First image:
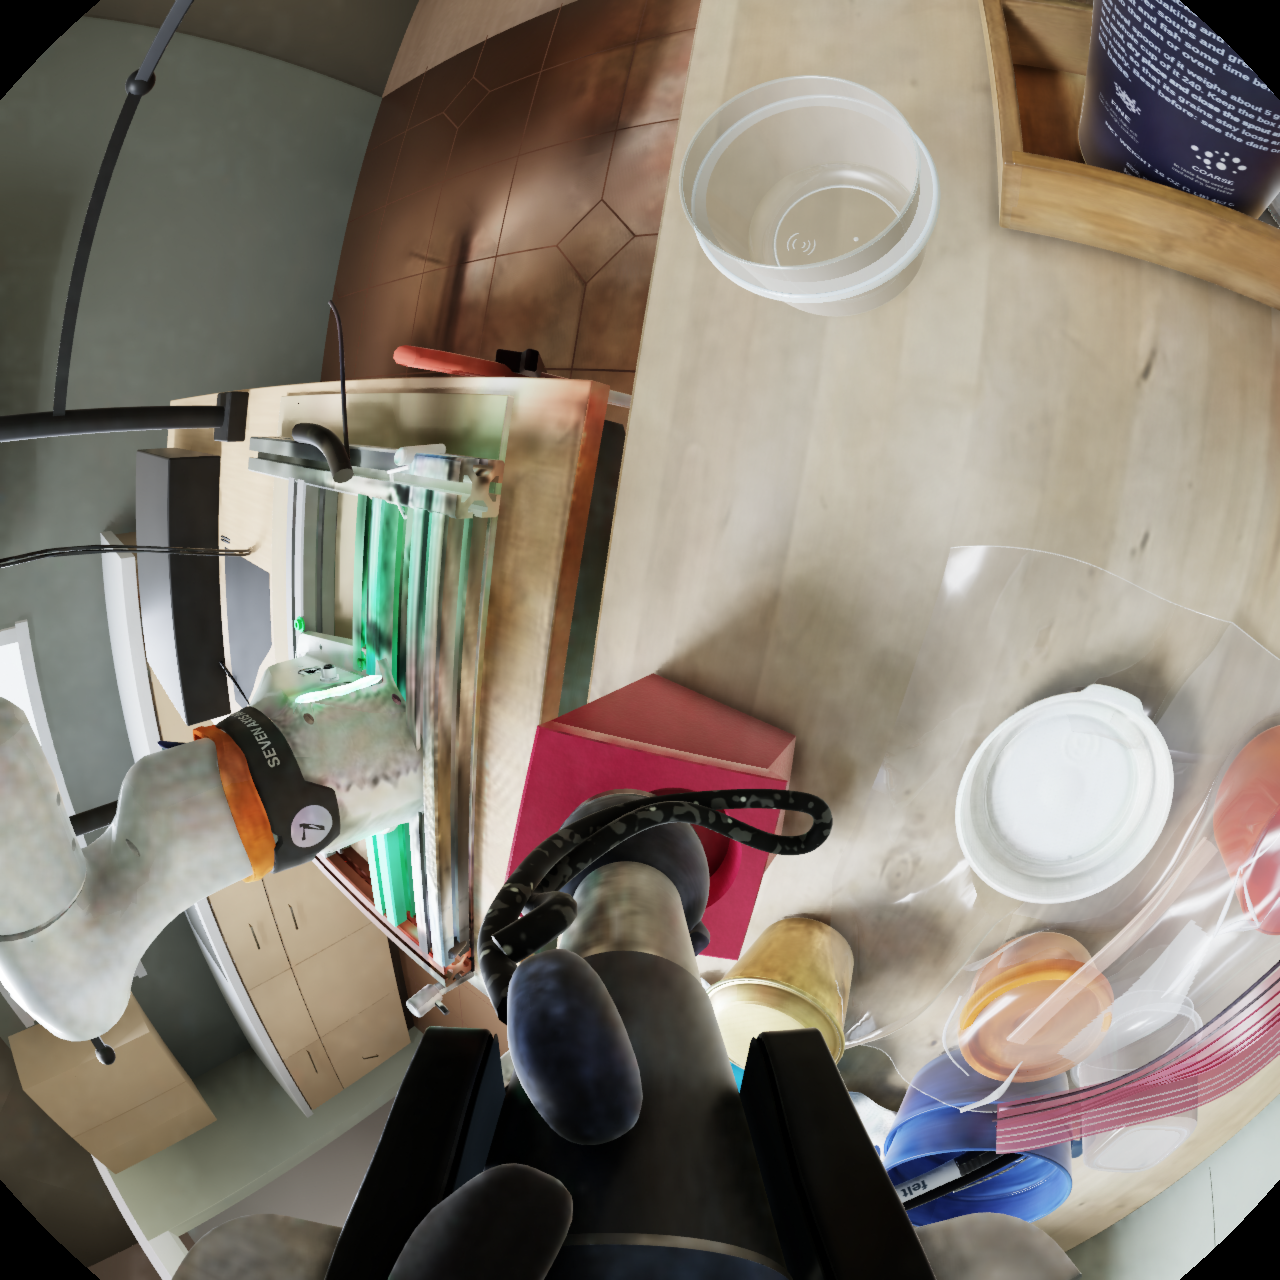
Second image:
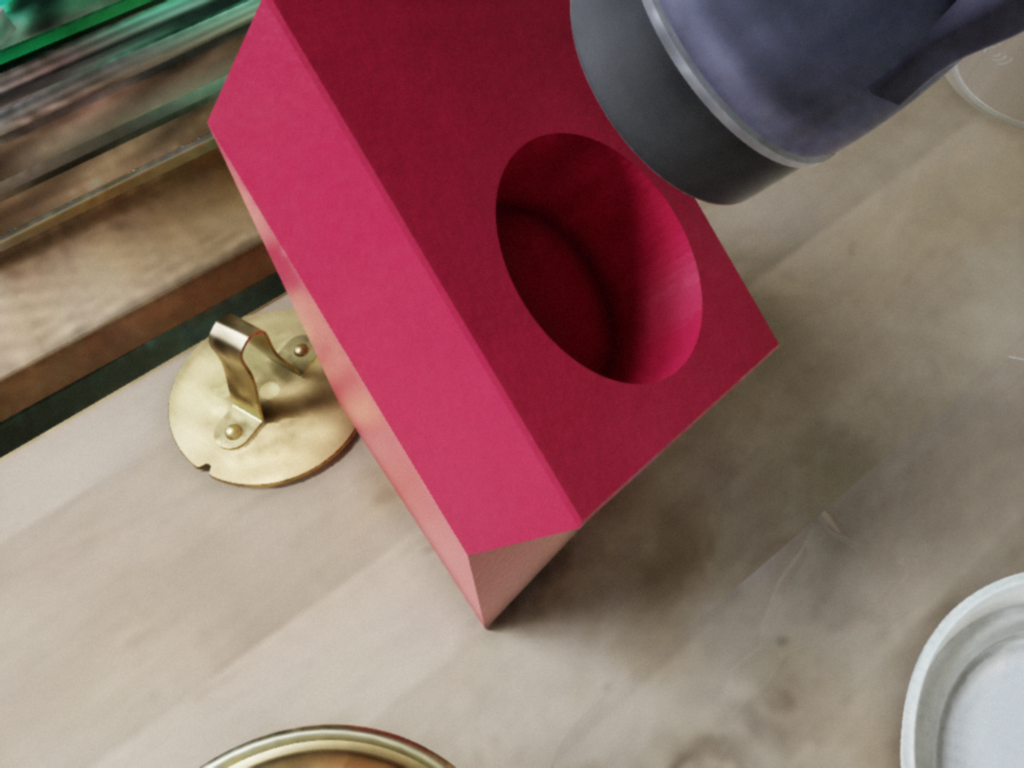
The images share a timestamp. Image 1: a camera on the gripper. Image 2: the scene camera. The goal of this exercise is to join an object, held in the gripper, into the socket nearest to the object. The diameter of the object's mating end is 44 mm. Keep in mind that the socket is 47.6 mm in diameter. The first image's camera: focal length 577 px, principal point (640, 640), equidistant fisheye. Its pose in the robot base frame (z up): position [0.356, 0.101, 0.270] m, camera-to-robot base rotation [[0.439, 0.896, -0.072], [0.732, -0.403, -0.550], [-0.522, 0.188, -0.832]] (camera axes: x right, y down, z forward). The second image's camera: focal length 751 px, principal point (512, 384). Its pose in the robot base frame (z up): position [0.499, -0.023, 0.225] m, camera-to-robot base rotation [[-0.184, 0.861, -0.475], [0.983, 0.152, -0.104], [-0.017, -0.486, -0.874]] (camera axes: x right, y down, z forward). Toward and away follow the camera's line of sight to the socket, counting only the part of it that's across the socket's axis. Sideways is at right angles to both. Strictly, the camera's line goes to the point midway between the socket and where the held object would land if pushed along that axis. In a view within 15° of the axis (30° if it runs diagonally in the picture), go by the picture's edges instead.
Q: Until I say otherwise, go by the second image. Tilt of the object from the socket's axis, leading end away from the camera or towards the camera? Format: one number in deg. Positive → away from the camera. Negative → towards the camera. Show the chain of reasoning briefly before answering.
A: Leading end at (674, 80)
10 mm back along its center line: (727, 37)
If it were straight, that would be at (726, 37)
The difference has a component of 0.3 px away from the camera
At about 3.22 px/mm, that's 0.3 / 3.22 = 0.1 mm
Its rear end leans asin(0.1 / 10) = 1° that way, so its leading end points towards the camera
Final answer: -1
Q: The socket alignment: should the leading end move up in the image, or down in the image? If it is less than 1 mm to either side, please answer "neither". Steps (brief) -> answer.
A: Leading end at (674, 80), socket at (609, 254)
Gap along the axis ≈ 25.1 mm
Pushed straight in, it lands at (571, 167)
Its miss has a component of 92.6 px up in the image
Scale that way ≈ 5.7 px/mm
Offset = 92.6 / 5.7 = 16.2 mm
Final answer: Down
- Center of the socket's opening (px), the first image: (673, 854)
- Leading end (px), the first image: (627, 856)
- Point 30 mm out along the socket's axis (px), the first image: (680, 881)
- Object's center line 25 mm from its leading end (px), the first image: (627, 882)
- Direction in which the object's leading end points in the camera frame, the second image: [-0.58, 0.30, 0.76]
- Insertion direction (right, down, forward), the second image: [-0.57, 0.30, 0.77]
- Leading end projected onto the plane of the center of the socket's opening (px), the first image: (628, 835)
